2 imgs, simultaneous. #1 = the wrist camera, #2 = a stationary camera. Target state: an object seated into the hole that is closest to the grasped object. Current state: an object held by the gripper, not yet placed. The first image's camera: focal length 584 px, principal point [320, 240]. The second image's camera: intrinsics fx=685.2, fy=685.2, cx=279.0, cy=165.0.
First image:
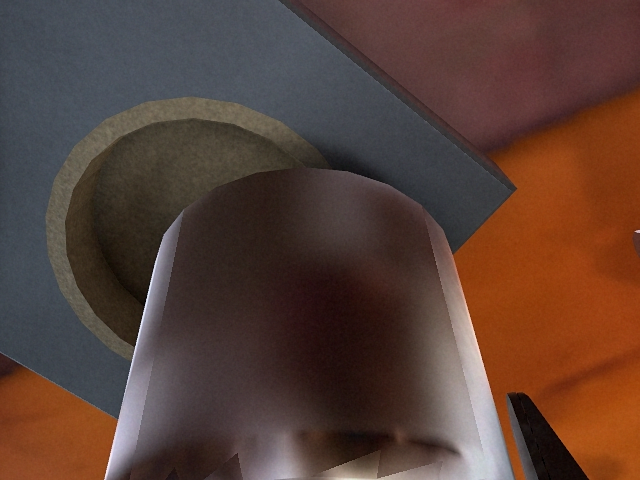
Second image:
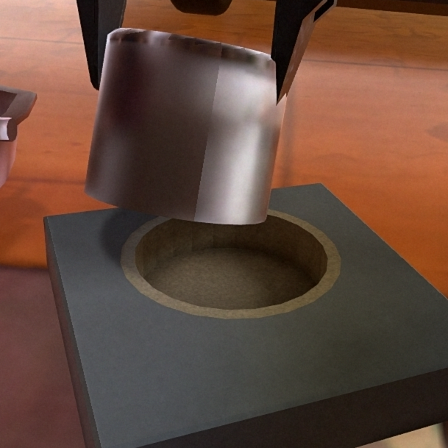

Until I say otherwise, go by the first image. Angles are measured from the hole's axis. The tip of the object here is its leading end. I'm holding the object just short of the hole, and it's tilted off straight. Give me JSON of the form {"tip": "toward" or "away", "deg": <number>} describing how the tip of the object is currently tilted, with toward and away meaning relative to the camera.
{"tip": "toward", "deg": 18}
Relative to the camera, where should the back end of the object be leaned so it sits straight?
Toward the camera
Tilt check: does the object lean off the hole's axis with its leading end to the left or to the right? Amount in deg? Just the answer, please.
left, 9°
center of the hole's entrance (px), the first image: [204, 257]
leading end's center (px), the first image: [305, 285]
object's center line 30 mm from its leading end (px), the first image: [308, 442]
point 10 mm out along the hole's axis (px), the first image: [193, 281]
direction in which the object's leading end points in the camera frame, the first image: [-0.03, -0.69, 0.72]
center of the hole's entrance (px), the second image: [231, 253]
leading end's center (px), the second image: [176, 203]
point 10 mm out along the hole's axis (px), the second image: [233, 221]
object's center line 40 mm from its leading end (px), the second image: [199, 67]
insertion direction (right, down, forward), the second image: [-0.06, 0.92, 0.39]
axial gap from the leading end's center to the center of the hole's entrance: 9.3 mm
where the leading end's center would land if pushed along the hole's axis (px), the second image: [176, 231]
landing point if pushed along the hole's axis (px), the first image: [308, 263]
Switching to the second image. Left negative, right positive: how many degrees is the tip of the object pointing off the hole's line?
-8°
